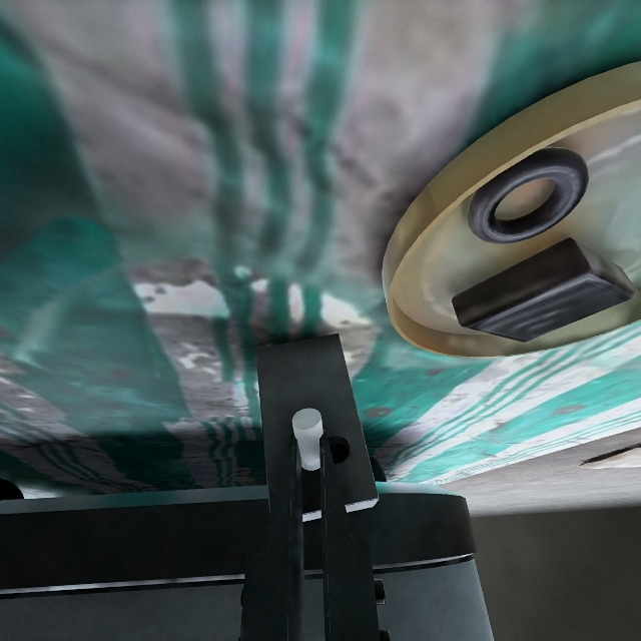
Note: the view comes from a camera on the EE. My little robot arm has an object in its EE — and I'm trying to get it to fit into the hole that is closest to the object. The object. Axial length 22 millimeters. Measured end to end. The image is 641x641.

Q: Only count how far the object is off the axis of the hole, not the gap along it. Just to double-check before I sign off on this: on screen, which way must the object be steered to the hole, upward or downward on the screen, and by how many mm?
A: Upward, 4.7 mm

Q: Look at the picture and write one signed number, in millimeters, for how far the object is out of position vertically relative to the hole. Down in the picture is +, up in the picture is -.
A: +4.7 mm

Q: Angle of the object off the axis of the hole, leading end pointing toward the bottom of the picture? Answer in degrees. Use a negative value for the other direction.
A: 24.3

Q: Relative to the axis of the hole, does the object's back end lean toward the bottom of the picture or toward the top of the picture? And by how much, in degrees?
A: 24.3° up

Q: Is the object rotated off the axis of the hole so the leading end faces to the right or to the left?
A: Right

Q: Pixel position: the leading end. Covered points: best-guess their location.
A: (313, 459)

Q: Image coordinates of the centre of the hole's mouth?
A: (334, 449)

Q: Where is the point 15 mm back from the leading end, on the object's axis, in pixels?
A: (306, 432)

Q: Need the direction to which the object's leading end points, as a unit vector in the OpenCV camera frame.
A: [0.14, 0.83, 0.54]

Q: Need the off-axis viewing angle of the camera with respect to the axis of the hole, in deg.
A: 11.8

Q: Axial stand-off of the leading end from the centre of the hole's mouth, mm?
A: Hard to tell from nearly end-on: probably 0 to 12 mm. A look from the side would help.

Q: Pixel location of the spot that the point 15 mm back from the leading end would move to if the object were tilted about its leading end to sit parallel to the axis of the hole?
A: (309, 451)

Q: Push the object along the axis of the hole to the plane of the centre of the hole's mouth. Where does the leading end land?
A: (314, 462)
